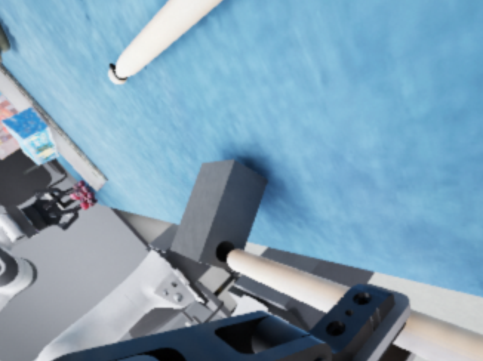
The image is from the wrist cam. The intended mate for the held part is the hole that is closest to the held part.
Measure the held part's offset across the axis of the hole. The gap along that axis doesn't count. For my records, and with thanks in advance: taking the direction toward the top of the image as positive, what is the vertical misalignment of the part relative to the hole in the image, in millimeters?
-2.3 mm

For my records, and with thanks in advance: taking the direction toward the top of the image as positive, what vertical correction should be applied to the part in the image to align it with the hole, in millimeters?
+2.3 mm

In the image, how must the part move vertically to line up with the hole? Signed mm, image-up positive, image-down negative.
+2.3 mm

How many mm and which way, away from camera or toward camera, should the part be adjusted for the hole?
4.6 mm toward the camera.

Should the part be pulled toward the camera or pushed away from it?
pulled

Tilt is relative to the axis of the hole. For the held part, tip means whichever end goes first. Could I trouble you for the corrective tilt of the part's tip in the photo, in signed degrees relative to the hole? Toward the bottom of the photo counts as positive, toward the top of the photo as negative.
+2°

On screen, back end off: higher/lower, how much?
Lower, 2°
